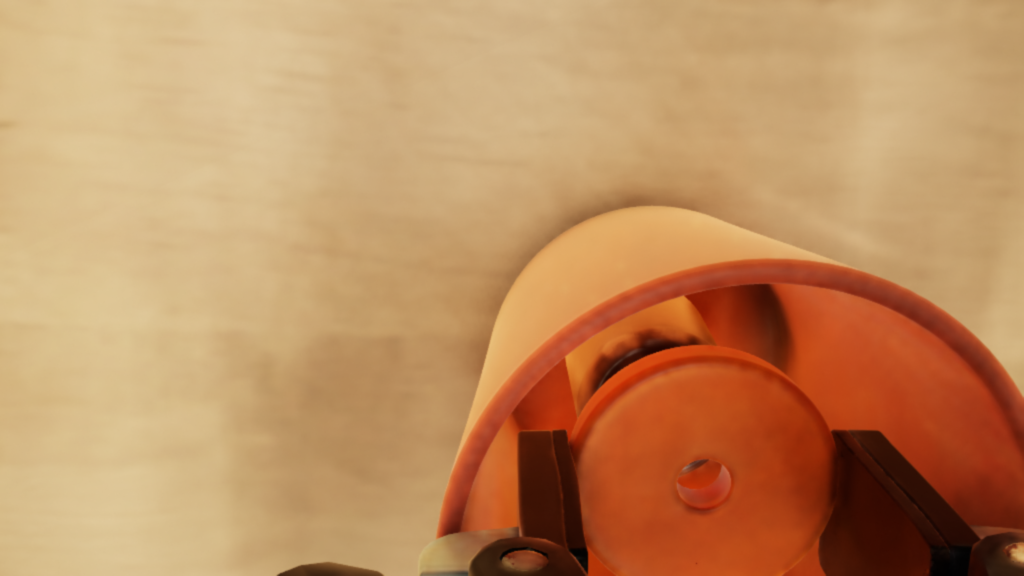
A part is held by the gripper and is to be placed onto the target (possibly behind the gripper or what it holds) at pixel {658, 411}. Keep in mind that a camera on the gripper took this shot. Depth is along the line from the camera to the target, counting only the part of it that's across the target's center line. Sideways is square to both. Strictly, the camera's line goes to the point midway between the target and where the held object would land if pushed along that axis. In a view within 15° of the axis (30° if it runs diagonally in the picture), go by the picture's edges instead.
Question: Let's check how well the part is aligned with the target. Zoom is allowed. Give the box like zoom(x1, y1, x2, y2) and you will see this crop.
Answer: zoom(460, 176, 860, 576)
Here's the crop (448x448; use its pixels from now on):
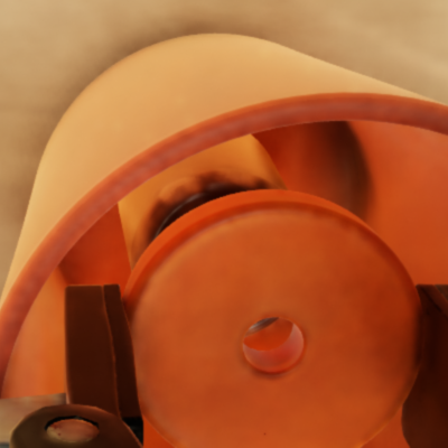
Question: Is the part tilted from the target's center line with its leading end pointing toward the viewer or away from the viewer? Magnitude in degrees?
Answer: 1.0 deg away
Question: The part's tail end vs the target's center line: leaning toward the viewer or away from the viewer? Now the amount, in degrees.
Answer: 1.0 deg toward
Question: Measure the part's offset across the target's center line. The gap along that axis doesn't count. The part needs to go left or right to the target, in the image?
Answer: Left
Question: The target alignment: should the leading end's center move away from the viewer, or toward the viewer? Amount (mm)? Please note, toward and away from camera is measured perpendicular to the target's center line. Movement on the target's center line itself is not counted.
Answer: 2.3 mm away
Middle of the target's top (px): [222, 263]
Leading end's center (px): [263, 322]
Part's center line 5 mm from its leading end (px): [270, 337]
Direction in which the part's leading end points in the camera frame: [-0.04, -0.25, 0.97]
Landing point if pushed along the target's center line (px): [229, 245]
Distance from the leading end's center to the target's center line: 3.1 mm
